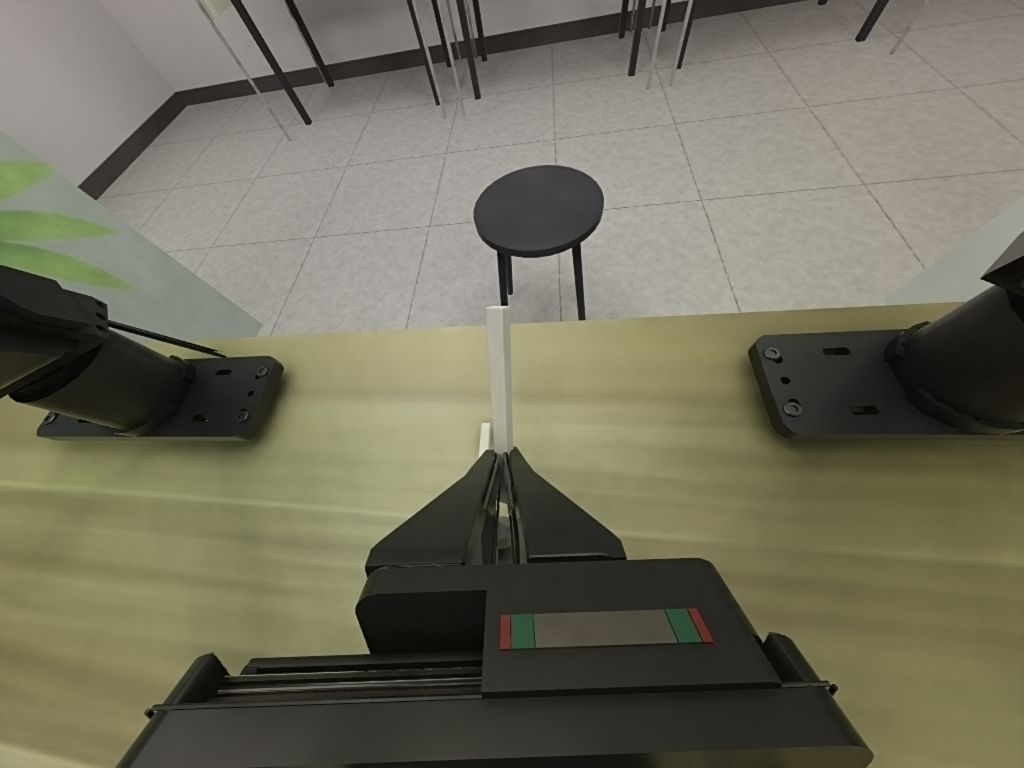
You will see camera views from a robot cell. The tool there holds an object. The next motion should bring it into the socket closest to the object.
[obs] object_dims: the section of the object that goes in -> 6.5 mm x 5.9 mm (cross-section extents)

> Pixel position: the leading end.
(506, 499)

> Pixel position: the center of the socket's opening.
(496, 531)

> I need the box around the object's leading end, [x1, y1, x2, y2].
[497, 494, 515, 505]

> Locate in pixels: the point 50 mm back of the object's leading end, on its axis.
(501, 397)

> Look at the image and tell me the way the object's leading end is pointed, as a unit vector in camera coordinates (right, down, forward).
[0.03, 0.94, 0.33]

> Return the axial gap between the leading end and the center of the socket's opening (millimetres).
10.5 mm

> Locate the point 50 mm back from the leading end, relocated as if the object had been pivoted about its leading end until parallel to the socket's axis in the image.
(501, 390)

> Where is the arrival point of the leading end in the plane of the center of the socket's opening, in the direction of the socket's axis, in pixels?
(507, 521)

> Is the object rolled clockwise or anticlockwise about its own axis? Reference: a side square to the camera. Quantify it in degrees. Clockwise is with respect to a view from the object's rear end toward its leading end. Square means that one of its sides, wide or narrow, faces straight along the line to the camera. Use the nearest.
Can't tell exactly from this view: probably between 37° clockwise and 8° clockwise. A closer look or another angle would help.

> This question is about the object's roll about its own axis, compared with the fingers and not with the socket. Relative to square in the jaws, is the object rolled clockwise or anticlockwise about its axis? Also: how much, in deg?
Can't tell exactly from this view: probably between 41° clockwise and 12° clockwise. A closer look or another angle would help.

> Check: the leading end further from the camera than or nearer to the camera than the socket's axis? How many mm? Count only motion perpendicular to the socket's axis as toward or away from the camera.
further, 7.5 mm

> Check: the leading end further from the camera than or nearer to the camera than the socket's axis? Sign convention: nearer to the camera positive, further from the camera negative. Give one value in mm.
-7.5

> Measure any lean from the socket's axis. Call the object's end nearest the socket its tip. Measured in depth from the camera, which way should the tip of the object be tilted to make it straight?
Toward the camera

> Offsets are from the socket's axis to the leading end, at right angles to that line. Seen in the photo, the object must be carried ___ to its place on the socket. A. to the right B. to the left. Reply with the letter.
B

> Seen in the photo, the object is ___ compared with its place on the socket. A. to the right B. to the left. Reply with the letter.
A

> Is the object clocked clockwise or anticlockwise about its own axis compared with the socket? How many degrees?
Hard to tell from this view: probably between 11° anticlockwise and 39° anticlockwise. I'd look again from closer, or from another side.
